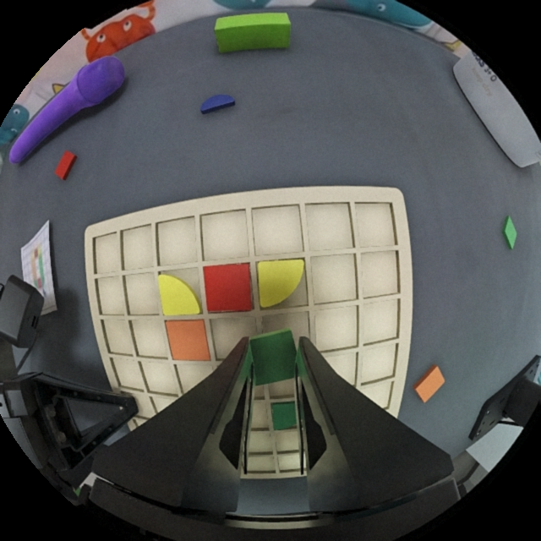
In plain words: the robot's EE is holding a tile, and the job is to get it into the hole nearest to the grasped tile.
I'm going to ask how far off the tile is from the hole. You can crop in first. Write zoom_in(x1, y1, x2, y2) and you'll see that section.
zoom_in(190, 300, 320, 430)
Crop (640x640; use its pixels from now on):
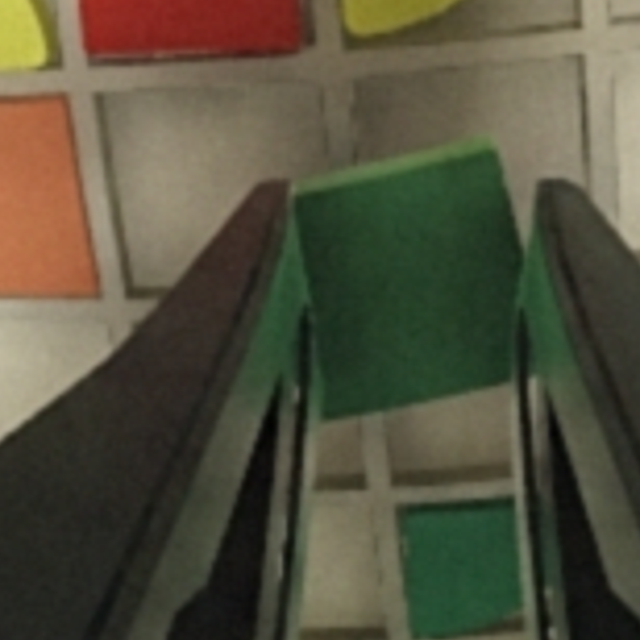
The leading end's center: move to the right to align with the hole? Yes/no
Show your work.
Leading end at (399, 276), hole at (474, 178)
Gap along the axis ≈ 16.3 mm
Pushed straight in, it lands at (400, 216)
Its miss has a component of 77.5 px to the left
Scale that way ≈ 8.76 px/mm
Offset = 77.5 / 8.76 = 8.8 mm
=> yes
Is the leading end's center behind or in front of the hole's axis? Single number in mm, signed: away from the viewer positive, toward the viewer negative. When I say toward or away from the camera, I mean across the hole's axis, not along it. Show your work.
Leading end at (399, 276), hole at (474, 178)
Gap along the axis ≈ 16.3 mm
Pushed straight in, it lands at (400, 216)
Its miss has a component of 31.7 px away from the viewer
Scale that way ≈ 8.02 px/mm
Offset = 31.7 / 8.02 = 4.0 mm
=> 4.0
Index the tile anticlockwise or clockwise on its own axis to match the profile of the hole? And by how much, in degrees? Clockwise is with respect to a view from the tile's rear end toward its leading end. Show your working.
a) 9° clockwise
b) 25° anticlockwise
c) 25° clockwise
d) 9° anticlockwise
Across its leading end, its midline runs from (279, 301) to (522, 246)
Matched to the hole, that would run from (275, 283) to (525, 264)
So it's rolled about 9° anticlockwise
=> a
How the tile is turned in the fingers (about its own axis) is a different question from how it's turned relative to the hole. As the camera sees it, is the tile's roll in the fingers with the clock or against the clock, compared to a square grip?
against the clock
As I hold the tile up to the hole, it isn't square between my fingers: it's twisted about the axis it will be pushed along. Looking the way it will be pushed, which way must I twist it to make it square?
Clockwise
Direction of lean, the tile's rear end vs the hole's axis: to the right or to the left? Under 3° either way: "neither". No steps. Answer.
neither
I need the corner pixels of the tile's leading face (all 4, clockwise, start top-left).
(243, 190), (493, 131), (548, 350), (313, 402)
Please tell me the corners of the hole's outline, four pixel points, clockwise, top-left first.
(347, 77), (583, 55), (594, 268), (369, 290)
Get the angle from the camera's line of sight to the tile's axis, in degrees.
25
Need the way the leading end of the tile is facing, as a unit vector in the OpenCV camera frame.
[0.02, -0.02, 1.00]
